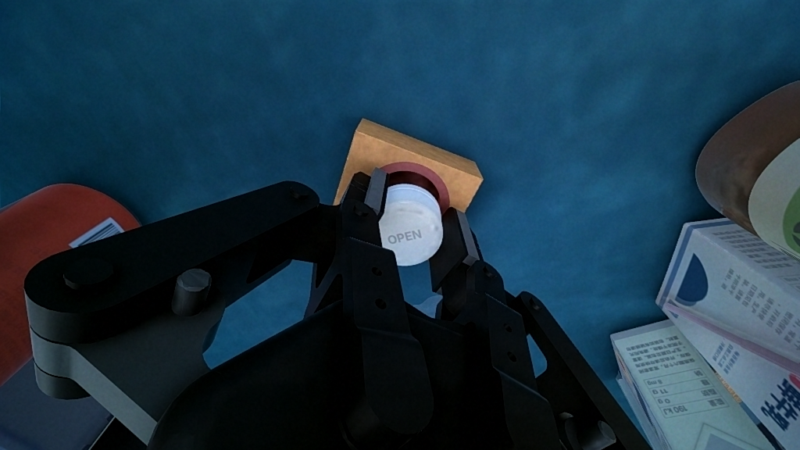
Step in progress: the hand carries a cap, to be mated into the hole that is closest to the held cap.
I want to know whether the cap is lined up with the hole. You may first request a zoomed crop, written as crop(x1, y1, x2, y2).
crop(320, 120, 460, 260)
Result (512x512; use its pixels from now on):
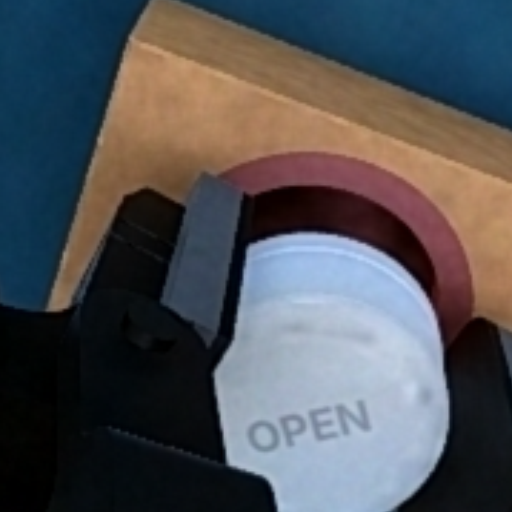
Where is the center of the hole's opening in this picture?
(307, 309)
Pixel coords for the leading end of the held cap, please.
(308, 353)
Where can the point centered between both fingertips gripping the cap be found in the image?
(327, 339)
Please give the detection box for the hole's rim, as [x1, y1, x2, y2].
[175, 185, 439, 419]
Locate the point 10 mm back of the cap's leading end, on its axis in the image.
(308, 394)
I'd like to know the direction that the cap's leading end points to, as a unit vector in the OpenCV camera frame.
[0.02, -0.52, 0.86]
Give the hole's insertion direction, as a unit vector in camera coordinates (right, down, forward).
[0.03, -0.52, 0.85]
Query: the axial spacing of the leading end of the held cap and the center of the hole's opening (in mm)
6.0
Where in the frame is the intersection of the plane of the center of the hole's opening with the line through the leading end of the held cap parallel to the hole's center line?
(309, 330)
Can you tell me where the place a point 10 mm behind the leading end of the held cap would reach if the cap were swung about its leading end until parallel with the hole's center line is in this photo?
(307, 395)
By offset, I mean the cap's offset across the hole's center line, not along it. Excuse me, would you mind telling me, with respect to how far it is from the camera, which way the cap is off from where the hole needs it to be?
Too far from the camera
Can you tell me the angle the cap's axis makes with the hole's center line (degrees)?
1
